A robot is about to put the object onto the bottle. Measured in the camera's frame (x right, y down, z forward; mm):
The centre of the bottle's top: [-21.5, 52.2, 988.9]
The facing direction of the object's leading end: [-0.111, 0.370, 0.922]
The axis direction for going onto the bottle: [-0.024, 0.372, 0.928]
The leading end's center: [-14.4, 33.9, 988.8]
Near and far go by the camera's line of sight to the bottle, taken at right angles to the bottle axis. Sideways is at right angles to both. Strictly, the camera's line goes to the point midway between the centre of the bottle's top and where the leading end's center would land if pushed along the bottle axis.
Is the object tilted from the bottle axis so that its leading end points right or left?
Left
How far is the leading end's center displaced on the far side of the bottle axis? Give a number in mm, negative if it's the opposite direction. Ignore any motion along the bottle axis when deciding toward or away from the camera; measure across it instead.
+17
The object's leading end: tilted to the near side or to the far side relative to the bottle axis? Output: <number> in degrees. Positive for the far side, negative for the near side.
0
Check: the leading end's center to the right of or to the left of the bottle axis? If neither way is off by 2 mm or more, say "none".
Right
